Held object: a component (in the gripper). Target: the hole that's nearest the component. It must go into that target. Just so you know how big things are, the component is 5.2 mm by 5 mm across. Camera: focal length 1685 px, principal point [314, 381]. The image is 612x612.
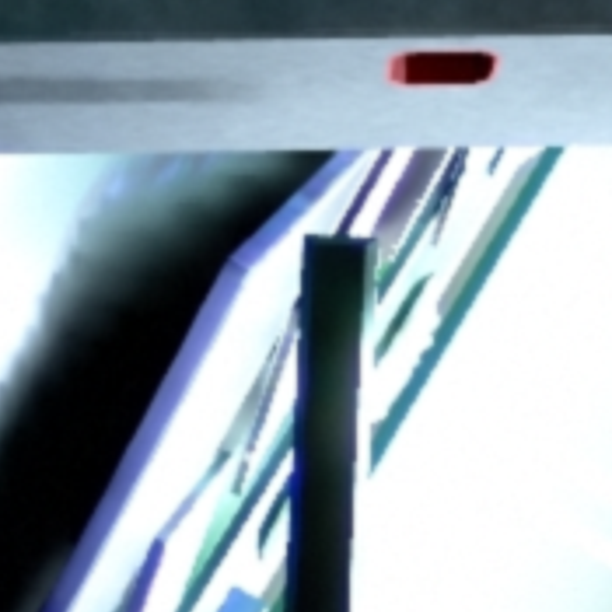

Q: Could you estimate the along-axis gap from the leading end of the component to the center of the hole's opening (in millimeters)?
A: 11

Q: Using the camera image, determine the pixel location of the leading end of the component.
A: [341, 241]

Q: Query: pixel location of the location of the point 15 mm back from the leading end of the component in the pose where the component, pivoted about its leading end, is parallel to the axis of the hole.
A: [344, 454]

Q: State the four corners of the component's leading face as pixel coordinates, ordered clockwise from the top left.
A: [302, 231], [378, 234], [378, 250], [305, 247]

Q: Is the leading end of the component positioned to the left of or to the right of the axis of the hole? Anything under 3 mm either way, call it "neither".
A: Left

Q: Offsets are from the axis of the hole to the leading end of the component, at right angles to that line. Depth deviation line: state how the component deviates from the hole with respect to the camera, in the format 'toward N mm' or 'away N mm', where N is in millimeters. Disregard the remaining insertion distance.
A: away 4 mm

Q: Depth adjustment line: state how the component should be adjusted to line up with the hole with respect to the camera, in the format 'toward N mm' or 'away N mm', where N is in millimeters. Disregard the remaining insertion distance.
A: toward 4 mm

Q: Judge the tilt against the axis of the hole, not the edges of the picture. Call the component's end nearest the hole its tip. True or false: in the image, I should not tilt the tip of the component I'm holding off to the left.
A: False

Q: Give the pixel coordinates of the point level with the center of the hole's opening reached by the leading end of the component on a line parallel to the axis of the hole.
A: [339, 88]

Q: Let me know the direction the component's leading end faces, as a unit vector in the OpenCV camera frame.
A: [0.05, -0.99, 0.14]

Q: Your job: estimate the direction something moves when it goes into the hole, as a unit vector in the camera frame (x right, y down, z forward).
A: [-0.01, -0.99, 0.14]

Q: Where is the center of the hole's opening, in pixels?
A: [442, 68]

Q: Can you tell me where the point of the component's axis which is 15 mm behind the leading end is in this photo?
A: [331, 454]

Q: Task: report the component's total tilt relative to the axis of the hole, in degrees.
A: 4
